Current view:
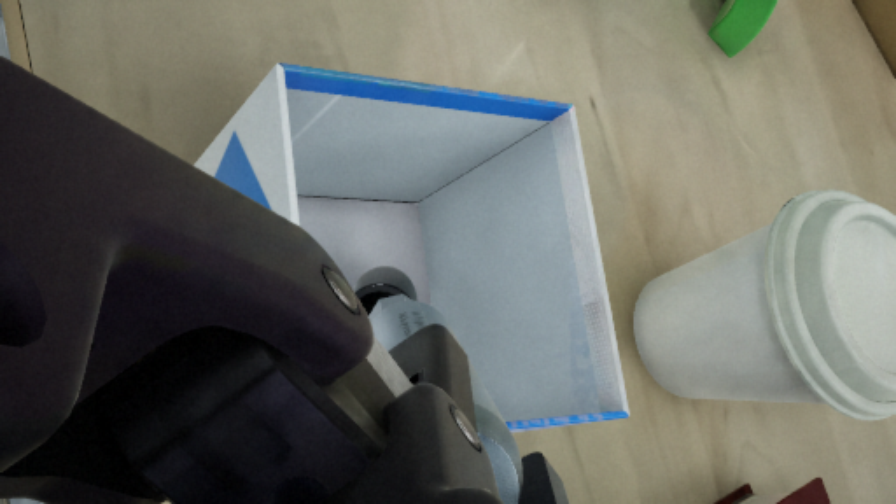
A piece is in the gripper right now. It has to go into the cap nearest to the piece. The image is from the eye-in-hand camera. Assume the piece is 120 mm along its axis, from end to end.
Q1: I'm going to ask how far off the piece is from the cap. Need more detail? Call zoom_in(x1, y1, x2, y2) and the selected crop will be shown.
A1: zoom_in(320, 220, 510, 410)
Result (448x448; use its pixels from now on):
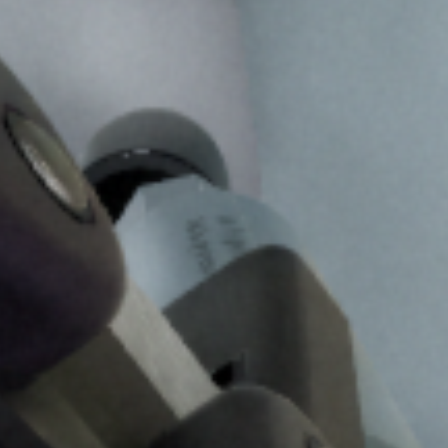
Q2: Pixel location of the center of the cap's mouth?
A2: (141, 239)
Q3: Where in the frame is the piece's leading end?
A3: (182, 245)
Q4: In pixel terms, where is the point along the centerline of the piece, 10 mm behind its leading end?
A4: (187, 263)
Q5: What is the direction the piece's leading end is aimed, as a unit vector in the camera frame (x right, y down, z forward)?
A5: [-0.11, -0.11, 0.99]
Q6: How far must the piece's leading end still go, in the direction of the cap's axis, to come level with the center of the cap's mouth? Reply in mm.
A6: Unclear when looking along the axis: roughly 12 to 38 mm. A side view would help.
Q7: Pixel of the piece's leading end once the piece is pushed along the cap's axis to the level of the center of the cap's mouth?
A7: (186, 206)
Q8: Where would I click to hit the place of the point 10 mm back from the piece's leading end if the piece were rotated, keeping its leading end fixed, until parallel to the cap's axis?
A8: (180, 267)
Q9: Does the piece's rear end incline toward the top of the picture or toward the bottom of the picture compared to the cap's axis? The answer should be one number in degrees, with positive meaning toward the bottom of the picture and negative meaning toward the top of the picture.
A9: -3
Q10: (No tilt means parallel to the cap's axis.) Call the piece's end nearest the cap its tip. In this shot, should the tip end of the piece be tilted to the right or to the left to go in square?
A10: It should be tilted to the right.
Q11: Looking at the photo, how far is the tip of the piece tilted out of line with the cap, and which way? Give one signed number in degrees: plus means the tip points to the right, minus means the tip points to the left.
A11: -4°
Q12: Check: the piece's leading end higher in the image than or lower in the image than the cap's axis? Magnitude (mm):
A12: Higher, 4.1 mm
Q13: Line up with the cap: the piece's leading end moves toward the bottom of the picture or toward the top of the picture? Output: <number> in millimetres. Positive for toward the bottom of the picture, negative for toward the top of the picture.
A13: 4.1
